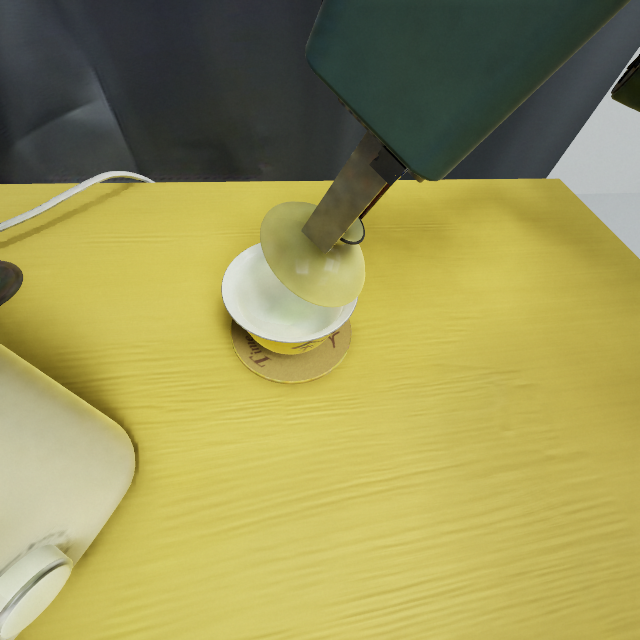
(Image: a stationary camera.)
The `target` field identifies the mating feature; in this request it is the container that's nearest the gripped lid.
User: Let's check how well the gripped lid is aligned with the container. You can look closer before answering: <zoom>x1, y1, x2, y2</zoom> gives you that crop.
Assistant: <zoom>180, 120, 490, 430</zoom>
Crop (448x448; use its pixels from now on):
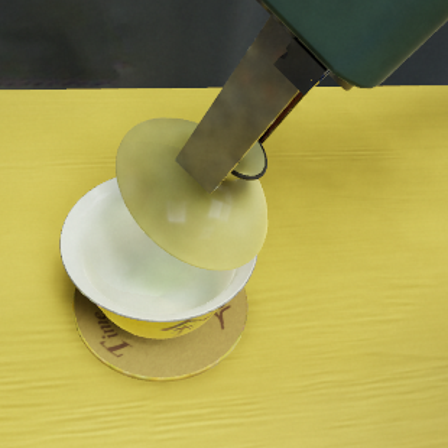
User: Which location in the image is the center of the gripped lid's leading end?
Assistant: (196, 192)
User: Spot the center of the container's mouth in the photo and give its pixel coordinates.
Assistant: (161, 237)
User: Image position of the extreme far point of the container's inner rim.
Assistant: (167, 173)
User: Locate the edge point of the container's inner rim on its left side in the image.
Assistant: (65, 229)
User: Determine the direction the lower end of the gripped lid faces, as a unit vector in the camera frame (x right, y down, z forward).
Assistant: [-0.52, 0.39, 0.76]
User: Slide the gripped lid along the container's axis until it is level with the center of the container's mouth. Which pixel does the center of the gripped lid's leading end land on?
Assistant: (192, 229)
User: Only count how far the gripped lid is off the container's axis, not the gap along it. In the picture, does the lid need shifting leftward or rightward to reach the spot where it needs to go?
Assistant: It needs shifting leftward.
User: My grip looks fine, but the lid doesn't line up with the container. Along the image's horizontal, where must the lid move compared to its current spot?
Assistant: To the left of it.
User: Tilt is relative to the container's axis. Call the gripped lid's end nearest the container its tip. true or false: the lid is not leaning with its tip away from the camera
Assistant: false
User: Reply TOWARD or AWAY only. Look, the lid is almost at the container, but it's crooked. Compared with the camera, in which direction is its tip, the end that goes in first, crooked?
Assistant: AWAY
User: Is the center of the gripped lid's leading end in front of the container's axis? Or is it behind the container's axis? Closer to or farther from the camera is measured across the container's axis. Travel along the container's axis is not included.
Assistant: Behind
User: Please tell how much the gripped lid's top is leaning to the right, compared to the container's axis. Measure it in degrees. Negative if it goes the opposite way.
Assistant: +27
